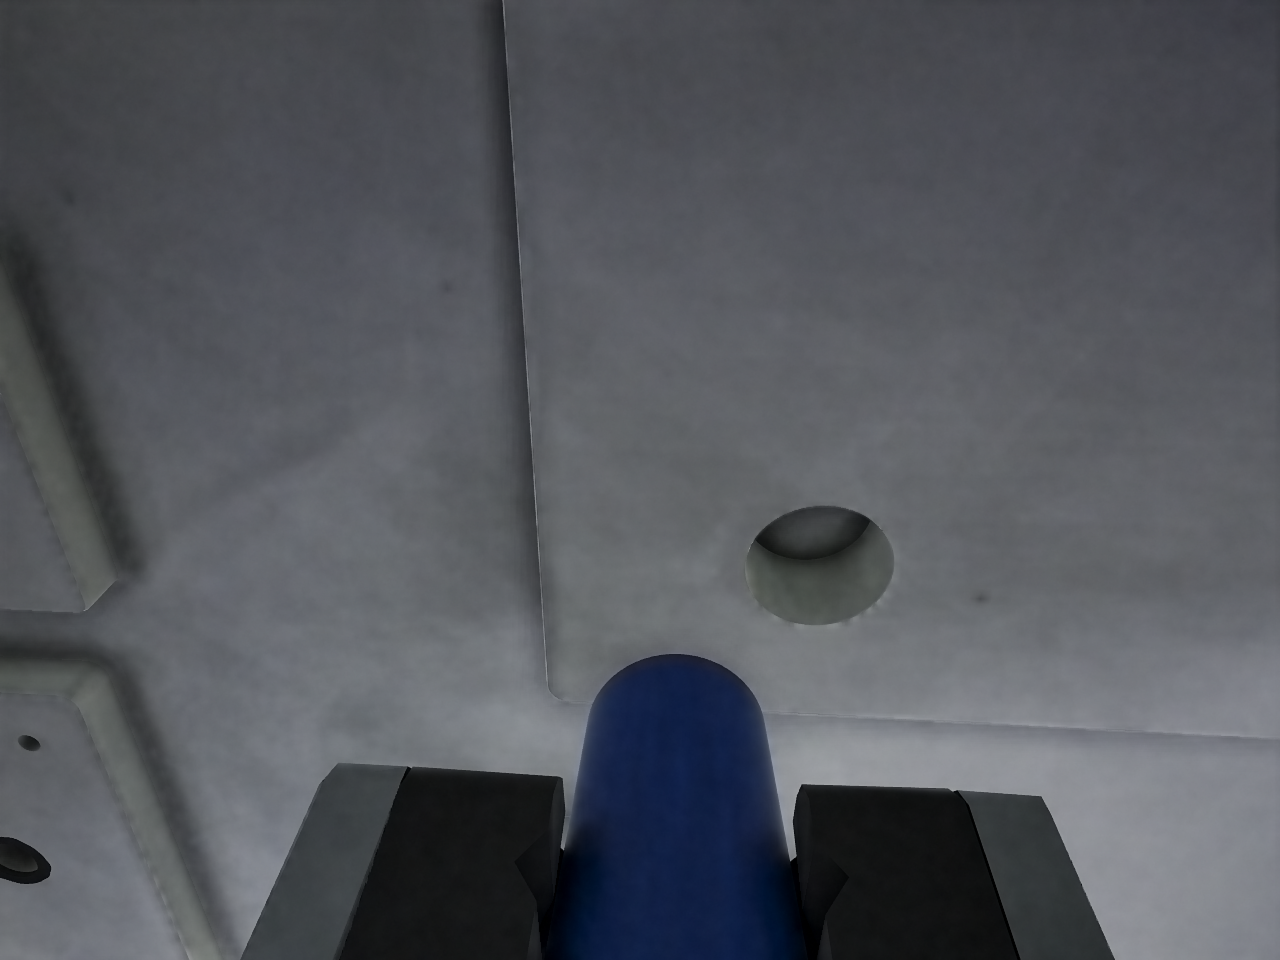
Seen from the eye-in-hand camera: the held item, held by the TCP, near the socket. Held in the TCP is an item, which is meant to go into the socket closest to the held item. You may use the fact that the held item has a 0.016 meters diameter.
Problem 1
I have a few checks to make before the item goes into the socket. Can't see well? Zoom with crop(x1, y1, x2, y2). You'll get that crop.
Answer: crop(320, 180, 1100, 960)
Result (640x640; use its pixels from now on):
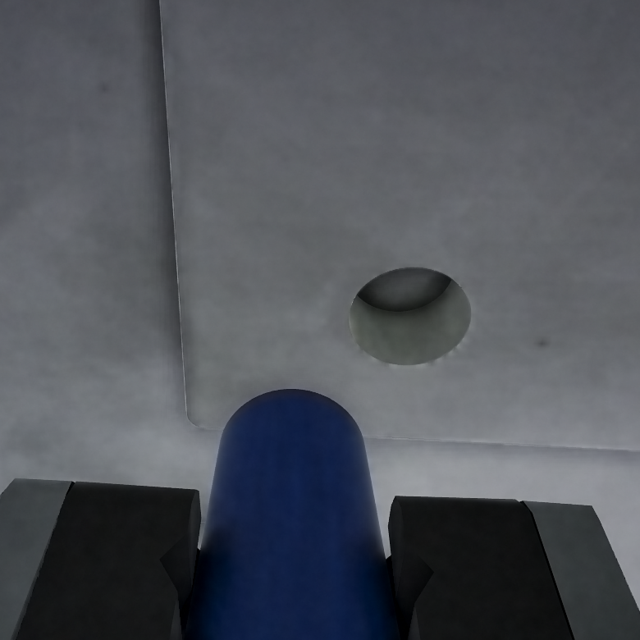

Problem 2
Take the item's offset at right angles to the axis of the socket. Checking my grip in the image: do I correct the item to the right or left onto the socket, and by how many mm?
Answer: Right, 16 mm

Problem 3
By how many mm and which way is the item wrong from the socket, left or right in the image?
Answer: 16 mm left

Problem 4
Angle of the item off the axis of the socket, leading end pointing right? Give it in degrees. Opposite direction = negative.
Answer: -3.2

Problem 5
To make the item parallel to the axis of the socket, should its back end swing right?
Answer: no

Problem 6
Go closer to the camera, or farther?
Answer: Farther.

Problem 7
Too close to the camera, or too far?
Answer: Too close.

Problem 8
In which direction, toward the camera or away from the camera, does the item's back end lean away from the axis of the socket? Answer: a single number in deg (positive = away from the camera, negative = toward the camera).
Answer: -15.0

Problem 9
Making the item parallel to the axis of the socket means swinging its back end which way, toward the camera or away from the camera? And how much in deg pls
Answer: away, 15.0°
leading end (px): [291, 453]
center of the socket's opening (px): [409, 318]
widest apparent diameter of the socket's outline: 122 px
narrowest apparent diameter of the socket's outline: 96 px
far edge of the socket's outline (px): [410, 365]
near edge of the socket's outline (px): [408, 268]
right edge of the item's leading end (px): [365, 448]
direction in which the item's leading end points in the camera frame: [0.04, -0.27, 0.96]
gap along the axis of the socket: 27 mm
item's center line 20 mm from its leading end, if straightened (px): [284, 628]
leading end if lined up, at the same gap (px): [436, 464]
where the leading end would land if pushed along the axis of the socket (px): [297, 310]
